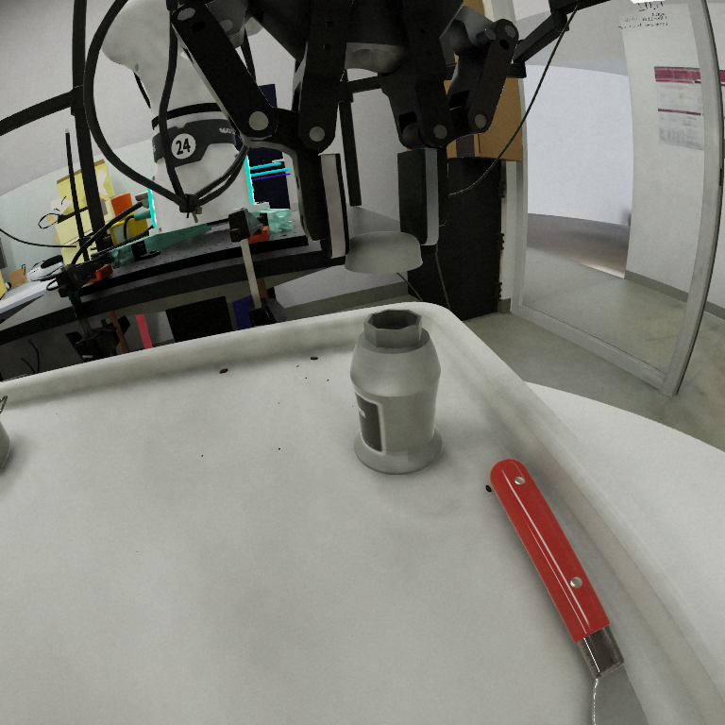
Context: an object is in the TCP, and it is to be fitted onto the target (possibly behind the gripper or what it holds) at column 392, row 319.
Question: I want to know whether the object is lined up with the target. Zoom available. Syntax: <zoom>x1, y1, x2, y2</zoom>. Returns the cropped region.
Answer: <zoom>310, 230, 450, 370</zoom>
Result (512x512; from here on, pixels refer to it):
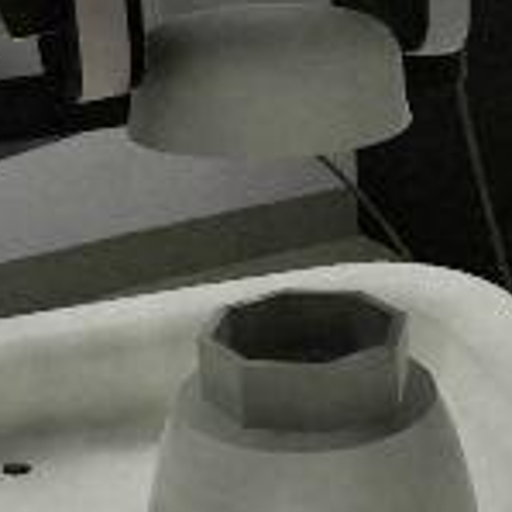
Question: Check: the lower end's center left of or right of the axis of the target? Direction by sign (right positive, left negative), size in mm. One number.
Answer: -2.4
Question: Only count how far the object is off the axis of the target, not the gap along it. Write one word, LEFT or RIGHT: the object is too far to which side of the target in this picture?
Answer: LEFT
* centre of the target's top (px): (303, 325)
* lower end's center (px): (268, 120)
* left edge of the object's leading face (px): (127, 128)
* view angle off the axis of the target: 67°
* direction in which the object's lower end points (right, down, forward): [0.07, 0.87, 0.50]
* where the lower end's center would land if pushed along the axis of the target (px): (281, 327)
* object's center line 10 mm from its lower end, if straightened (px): (262, 26)
